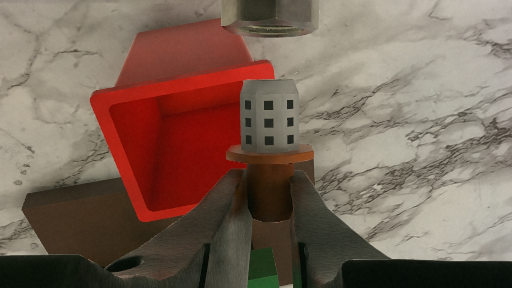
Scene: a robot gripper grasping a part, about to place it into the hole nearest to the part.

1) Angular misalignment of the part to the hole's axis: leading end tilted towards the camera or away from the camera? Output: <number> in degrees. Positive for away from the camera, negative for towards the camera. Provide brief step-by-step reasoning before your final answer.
Leading end at (269, 79)
30 mm back along its center line: (270, 179)
If it were straight, that would be at (268, 180)
The difference has a component of 1.1 px away from the camera
At about 0.5 px/mm, that's 1.1 / 0.5 = 2.2 mm
Its rear end leans asin(2.2 / 30) = 4° that way, so its leading end points towards the camera
So: -4
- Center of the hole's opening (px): (270, 31)
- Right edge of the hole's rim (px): (303, 31)
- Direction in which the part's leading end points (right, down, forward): [-0.02, -0.99, -0.15]
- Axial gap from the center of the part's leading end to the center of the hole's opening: 13.4 mm
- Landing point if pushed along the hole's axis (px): (270, 33)
